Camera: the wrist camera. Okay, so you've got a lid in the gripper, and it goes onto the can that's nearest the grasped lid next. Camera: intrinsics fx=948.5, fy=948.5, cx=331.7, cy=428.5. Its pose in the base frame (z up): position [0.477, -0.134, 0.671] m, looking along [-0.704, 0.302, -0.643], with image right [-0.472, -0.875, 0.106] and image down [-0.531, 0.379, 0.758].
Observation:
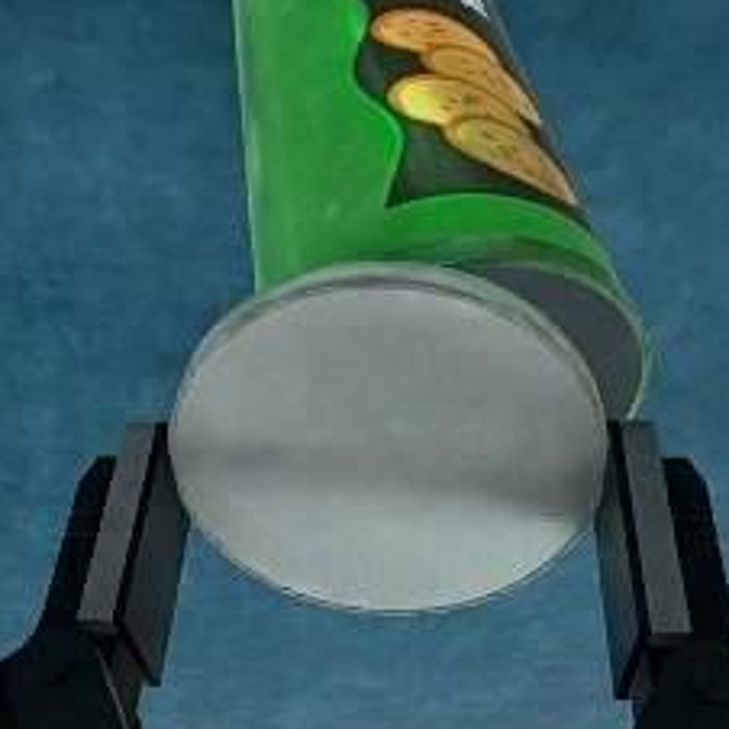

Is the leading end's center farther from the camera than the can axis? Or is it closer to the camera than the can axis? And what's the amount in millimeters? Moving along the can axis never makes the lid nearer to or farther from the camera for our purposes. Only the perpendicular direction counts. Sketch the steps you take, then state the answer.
Leading end at [385, 446], can at [456, 410]
Gap along the axis ≈ 9.3 mm
Pushed straight on, it lands at [378, 404]
Its miss has a component of 23.0 px closer to the camera
Scale that way ≈ 3.75 px/mm
Offset = 23.0 / 3.75 = 6.1 mm
So: 6.1 mm closer
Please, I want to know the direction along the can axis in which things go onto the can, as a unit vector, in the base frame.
[0.00, 0.00, -1.00]
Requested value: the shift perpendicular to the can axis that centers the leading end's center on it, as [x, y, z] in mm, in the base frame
[-9.5, -10.8, 0.0]
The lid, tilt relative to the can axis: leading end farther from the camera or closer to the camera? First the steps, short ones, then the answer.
If it were straight, the lid would be seen about 52° from end-on
It's seen about 40° from end-on
Its tail end leans 52 - 40 = 12° closer to the camera, so its leading end points farther from the camera
So: Farther
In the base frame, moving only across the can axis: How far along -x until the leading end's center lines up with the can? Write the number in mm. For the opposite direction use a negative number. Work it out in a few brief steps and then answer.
Move right ≈ 13.0 mm, along [-0.28, -0.96, 0.00]
Move farther from the camera ≈ 6.1 mm, along [-0.96, 0.28, 0.00]
x: 13.0 × -0.28 + 6.1 × -0.96 = -9.5 mm
So: 9.5
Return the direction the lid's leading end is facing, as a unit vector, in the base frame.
[-0.25, -0.08, -0.97]
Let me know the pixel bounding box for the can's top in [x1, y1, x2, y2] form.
[263, 257, 649, 522]
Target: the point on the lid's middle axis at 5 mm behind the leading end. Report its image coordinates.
[384, 466]
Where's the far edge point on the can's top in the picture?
[475, 516]
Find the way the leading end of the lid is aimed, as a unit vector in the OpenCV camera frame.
[0.08, -0.63, 0.77]
